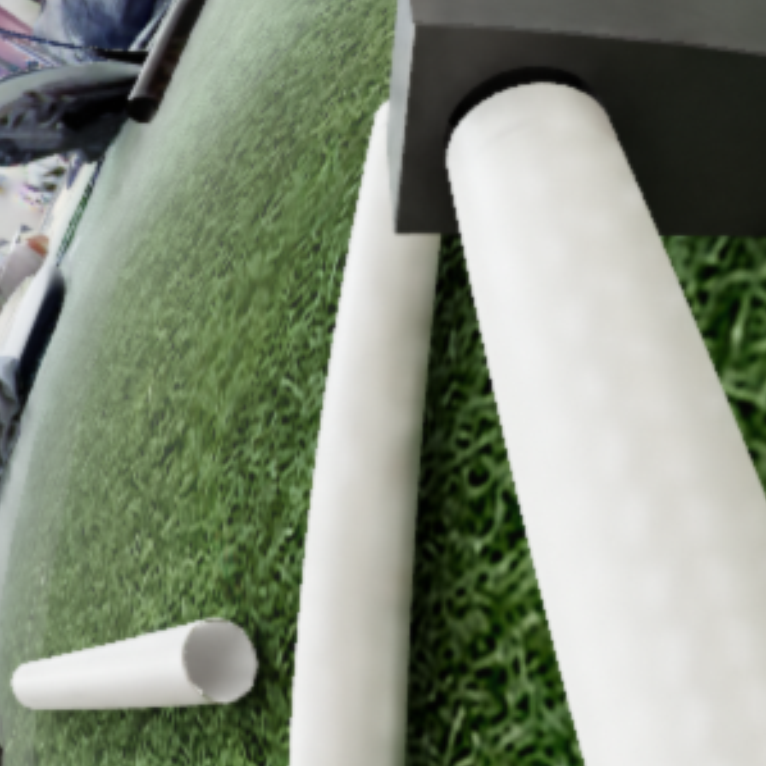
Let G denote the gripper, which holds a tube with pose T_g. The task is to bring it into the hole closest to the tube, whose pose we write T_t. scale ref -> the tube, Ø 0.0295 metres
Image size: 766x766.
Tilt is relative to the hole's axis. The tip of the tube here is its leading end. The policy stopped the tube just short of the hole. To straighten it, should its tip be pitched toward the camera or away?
Its tip should be pitched away from the camera.

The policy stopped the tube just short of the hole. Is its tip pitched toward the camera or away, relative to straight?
Its tip is pitched toward the camera.
